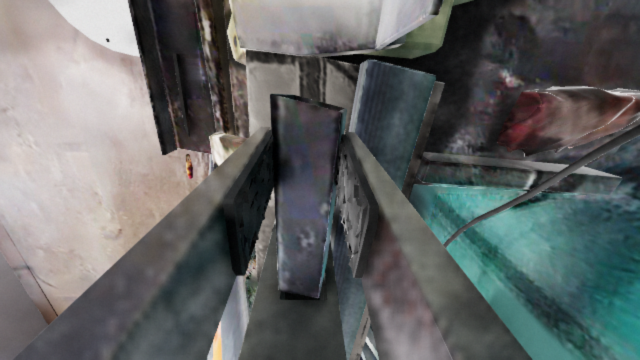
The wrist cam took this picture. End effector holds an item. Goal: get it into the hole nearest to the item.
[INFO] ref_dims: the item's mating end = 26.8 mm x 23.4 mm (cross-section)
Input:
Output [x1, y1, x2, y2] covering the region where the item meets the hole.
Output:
[180, 80, 460, 360]
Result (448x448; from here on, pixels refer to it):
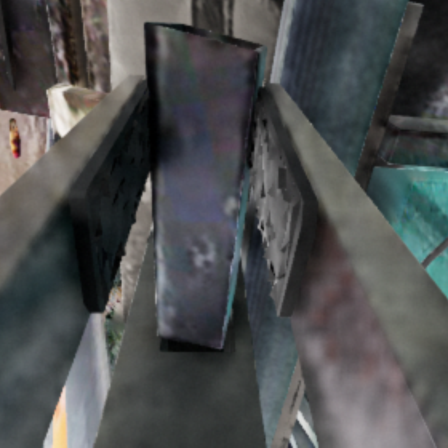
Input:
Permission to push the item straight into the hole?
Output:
Not yet. Roll the item 13.1° anticlockwise, as seen from its tail end. Then push it straight in.
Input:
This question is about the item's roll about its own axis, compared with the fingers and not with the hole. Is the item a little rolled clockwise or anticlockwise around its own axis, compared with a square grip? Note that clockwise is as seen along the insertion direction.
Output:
Clockwise
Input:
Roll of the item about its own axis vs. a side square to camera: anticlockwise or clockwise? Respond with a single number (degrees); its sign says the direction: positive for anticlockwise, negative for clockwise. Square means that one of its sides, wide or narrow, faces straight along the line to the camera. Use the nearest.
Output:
-11.9
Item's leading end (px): [199, 312]
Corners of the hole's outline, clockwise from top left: [168, 287], [230, 288], [235, 352], [159, 351]
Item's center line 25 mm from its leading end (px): [202, 253]
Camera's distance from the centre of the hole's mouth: 13.3 cm
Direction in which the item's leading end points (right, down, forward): [-0.07, 0.93, 0.37]
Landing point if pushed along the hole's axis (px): [199, 316]
